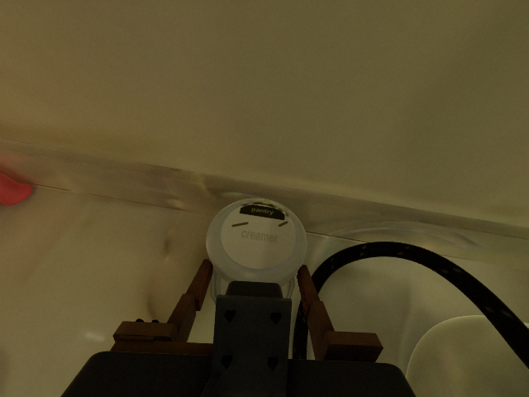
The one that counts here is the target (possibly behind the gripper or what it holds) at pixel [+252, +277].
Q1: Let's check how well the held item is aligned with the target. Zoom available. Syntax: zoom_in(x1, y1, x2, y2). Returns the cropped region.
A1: zoom_in(170, 140, 380, 350)
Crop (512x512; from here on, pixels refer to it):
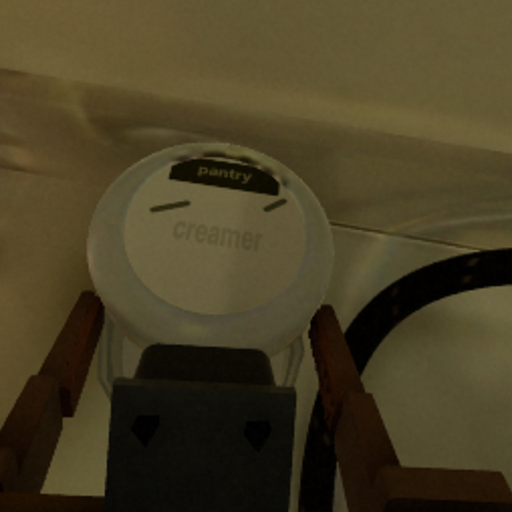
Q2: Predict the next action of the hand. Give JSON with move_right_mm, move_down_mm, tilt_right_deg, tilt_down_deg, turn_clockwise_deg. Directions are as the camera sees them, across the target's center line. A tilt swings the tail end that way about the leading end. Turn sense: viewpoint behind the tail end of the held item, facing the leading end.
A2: {"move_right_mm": -3.5, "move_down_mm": 28.0, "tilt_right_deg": -1, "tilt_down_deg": 11, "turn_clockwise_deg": 0}
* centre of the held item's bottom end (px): (212, 250)
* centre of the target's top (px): (201, 335)
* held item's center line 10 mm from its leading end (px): (213, 237)
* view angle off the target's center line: 8 degrees
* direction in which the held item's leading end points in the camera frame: [-0.07, 0.67, 0.74]
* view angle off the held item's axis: 29 degrees
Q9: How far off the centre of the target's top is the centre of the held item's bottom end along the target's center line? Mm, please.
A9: Hard to tell when looking along the axis: about 14 to 35 mm. A look from the side would help.
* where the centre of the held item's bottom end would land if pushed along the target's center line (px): (211, 264)
